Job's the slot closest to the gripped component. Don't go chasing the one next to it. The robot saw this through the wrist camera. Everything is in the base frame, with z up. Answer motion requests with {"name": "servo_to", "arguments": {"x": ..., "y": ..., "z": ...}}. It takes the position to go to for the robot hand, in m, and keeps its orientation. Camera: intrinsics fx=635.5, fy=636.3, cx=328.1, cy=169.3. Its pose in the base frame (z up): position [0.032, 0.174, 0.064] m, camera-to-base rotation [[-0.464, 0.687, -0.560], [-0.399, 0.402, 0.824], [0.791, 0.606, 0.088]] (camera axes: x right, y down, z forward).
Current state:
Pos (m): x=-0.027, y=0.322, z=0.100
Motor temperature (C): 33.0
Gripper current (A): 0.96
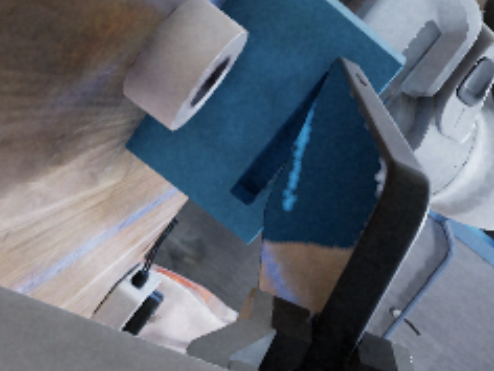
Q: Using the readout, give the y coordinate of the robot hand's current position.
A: 0.322 m
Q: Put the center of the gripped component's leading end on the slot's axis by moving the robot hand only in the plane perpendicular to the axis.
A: {"name": "servo_to", "arguments": {"x": -0.019, "y": 0.334, "z": 0.093}}
